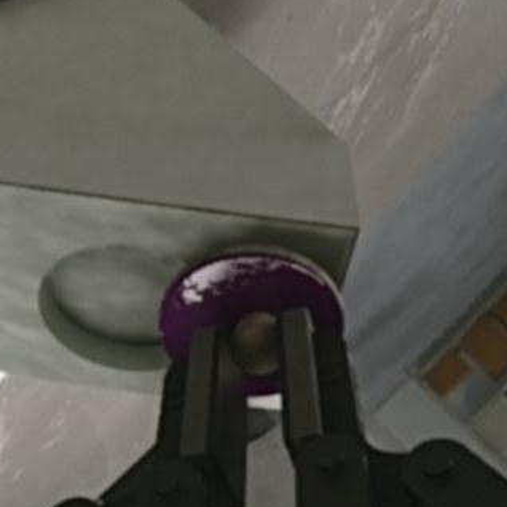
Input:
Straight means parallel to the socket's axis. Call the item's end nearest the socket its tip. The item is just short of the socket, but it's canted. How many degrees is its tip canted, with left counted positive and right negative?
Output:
-2°
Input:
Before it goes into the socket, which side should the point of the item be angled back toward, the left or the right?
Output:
It should be angled back toward the left.
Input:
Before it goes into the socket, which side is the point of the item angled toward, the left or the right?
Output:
It's angled toward the right.
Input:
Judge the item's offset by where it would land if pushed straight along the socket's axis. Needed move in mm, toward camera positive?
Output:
-5 mm
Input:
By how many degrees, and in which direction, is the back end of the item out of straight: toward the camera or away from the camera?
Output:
9°, toward the camera
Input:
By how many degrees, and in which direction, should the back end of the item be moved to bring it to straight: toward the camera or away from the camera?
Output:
9°, away from the camera
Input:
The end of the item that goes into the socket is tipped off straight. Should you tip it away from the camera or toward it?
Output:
toward
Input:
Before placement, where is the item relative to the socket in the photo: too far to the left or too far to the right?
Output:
It's too far to the right.
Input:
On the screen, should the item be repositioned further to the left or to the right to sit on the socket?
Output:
It should be repositioned further to the left.
